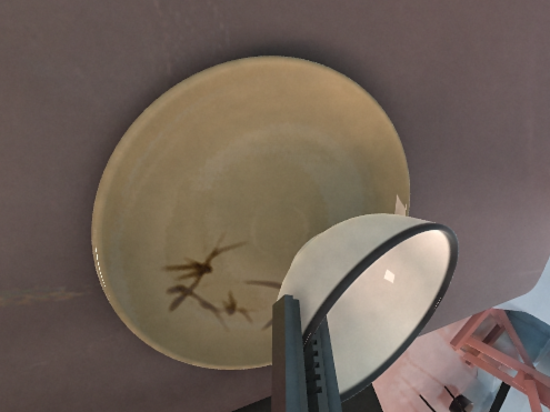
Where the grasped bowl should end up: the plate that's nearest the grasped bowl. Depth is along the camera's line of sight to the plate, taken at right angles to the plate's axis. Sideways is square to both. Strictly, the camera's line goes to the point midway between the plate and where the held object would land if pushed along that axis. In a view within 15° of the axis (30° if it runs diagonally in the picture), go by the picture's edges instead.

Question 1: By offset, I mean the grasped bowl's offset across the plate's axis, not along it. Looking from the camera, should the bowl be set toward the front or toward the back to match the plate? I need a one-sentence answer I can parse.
It should be set toward the front.
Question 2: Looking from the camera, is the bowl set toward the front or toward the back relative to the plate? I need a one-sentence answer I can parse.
It is set toward the back.
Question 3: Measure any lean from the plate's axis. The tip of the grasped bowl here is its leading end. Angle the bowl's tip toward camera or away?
away
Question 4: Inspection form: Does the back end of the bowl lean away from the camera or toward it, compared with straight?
The back end leans 12° away from the camera.
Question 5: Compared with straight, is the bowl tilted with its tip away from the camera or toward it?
It's tilted with its tip toward the camera.
